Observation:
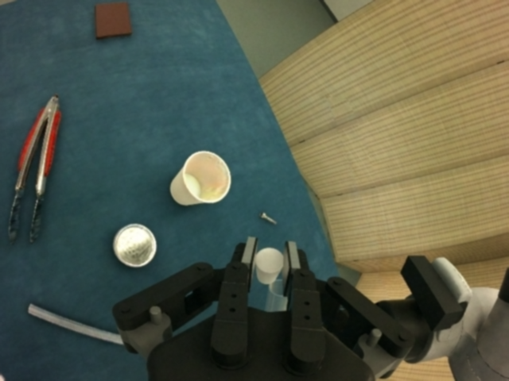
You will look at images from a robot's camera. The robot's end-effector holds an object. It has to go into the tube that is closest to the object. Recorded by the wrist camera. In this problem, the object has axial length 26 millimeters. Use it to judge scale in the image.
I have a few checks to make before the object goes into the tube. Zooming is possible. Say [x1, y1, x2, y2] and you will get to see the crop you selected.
[220, 220, 320, 320]
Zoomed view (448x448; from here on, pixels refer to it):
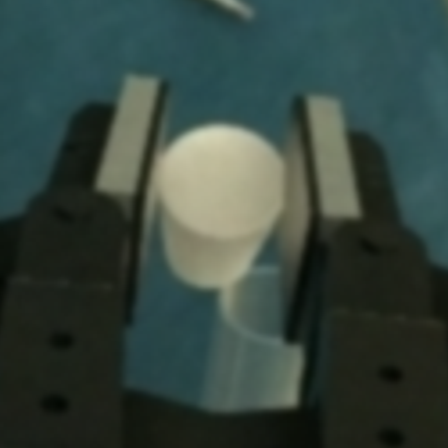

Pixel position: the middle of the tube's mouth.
(273, 301)

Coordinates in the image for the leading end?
(208, 251)

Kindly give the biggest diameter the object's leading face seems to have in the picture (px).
87

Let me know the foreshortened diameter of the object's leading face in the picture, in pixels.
76

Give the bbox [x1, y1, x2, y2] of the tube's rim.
[224, 269, 321, 335]

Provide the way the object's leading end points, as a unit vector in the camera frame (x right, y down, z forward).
[-0.05, 0.72, 0.69]

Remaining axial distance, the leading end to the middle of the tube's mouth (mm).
16.7 mm

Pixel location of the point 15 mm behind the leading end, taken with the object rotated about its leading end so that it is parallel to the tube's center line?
(218, 186)

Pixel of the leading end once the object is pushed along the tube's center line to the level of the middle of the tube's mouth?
(198, 316)

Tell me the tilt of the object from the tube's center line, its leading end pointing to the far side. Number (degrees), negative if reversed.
22

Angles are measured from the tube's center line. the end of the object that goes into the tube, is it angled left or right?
left

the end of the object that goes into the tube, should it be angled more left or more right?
right

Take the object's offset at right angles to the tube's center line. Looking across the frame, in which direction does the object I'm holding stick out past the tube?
To the left.

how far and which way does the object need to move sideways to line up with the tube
13.3 mm right

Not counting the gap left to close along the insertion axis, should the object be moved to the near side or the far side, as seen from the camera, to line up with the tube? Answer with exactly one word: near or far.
far

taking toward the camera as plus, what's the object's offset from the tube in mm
+7.3 mm
